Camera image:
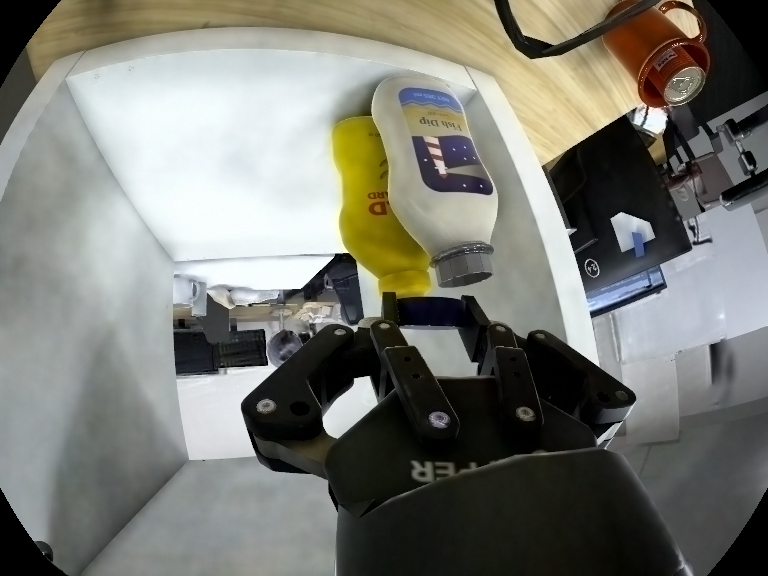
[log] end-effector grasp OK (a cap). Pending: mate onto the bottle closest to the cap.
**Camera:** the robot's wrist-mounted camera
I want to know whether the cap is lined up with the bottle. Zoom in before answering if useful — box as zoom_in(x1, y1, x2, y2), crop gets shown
zoom_in(310, 160, 560, 410)
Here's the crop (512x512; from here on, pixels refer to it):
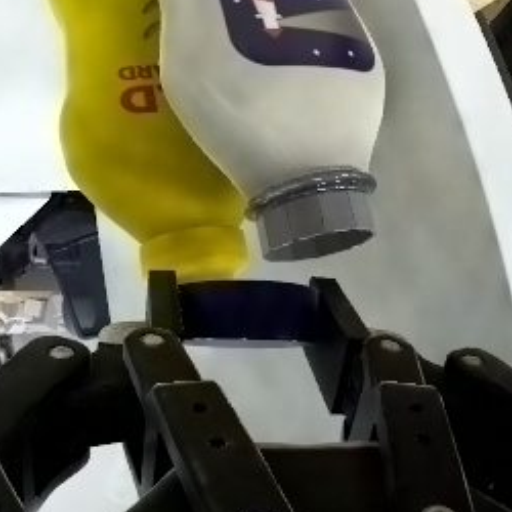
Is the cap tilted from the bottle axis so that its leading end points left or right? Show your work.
Leading end at [243, 291]
10 mm back along its center line: [243, 328]
If it were straight, that would be at [250, 327]
The difference has a component of 7.4 px left
At about 3.7 px/mm, that's 7.4 / 3.7 = 2.0 mm
Its tail end leans asin(2.0 / 10) = 12° that way, so its leading end points right
Answer: Right
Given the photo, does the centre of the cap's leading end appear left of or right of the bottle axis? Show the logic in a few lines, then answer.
Leading end at [243, 291], bottle at [321, 246]
Gap along the axis ≈ 9.9 mm
Pushed straight on, it lands at [237, 256]
Its miss has a component of 84.2 px left
Scale that way ≈ 3.54 px/mm
Offset = 84.2 / 3.54 = 23.8 mm
Answer: Left
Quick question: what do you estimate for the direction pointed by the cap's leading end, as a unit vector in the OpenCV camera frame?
[0.04, -0.98, 0.19]
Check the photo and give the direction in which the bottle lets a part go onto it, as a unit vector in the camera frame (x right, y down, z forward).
[-0.16, -0.96, 0.23]
